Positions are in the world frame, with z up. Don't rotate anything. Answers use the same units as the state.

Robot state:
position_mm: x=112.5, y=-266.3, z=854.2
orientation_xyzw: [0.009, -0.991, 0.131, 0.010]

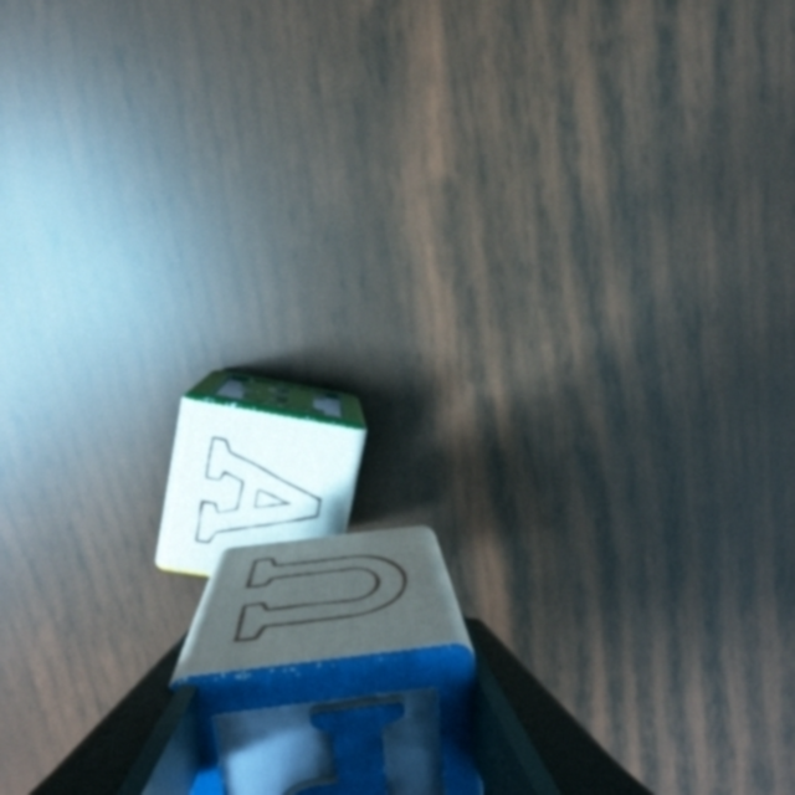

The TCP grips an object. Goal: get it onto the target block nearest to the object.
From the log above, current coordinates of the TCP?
x=112.5, y=-266.3, z=854.2
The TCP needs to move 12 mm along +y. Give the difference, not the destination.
x=0.0, y=12.0, z=0.0
